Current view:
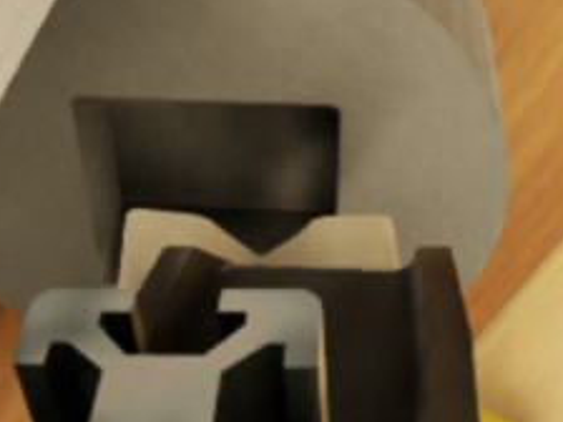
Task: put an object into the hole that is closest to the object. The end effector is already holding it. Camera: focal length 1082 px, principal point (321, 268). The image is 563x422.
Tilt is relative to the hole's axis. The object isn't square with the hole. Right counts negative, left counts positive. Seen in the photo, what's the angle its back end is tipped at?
-4.6°

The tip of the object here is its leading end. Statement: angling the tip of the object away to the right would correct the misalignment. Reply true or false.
true

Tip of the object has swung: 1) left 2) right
1

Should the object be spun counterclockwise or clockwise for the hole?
Counterclockwise

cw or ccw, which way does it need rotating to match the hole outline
ccw

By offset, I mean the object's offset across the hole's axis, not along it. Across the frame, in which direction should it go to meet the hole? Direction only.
left

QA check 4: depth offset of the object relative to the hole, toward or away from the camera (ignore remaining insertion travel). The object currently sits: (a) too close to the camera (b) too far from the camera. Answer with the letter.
a

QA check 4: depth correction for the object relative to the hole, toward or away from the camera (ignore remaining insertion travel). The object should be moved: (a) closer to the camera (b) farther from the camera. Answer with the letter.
b

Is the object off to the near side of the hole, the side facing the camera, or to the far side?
near

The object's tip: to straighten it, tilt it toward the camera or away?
Toward, by 4.0°.

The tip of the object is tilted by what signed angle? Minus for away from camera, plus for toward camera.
-4.0°

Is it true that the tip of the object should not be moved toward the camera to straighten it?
No
